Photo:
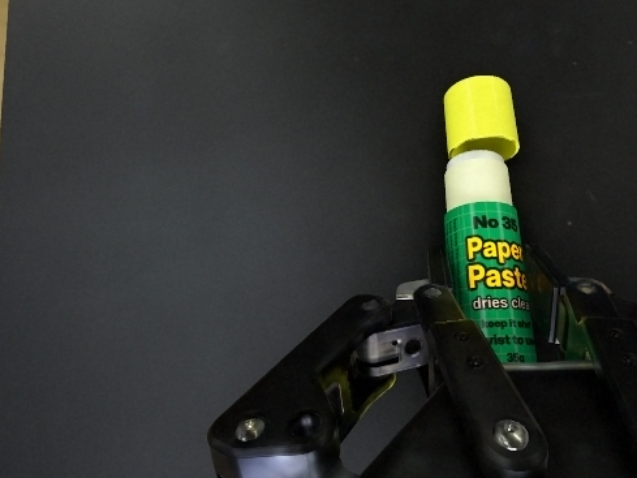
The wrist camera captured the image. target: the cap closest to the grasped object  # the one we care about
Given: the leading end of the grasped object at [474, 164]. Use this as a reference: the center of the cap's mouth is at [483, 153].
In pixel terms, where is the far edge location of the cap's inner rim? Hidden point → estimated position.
[484, 166]
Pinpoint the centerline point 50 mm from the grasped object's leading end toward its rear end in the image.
[485, 275]
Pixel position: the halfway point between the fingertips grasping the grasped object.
[482, 267]
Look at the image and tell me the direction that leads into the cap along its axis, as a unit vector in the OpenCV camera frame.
[-0.04, -0.95, 0.30]
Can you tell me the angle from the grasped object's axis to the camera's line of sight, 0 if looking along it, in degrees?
61 degrees
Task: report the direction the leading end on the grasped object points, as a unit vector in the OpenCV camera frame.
[-0.02, -0.93, 0.37]
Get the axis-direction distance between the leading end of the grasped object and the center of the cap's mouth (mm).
4 mm
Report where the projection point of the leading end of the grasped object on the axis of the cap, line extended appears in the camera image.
[484, 161]
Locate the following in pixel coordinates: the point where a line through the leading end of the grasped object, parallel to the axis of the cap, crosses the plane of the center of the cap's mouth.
[474, 156]
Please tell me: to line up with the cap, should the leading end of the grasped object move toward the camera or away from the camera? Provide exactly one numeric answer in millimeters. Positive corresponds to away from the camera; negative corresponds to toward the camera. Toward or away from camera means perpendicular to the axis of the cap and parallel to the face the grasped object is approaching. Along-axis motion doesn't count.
-2
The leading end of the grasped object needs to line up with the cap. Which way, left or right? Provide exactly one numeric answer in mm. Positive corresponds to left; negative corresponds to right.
-4
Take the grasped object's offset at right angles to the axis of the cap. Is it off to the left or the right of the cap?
left
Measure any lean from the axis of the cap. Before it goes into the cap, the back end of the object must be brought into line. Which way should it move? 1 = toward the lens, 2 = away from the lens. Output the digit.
2
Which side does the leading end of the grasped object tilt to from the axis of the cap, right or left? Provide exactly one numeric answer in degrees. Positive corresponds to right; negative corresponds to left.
+1
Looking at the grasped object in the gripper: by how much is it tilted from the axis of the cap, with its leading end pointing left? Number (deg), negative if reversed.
-1
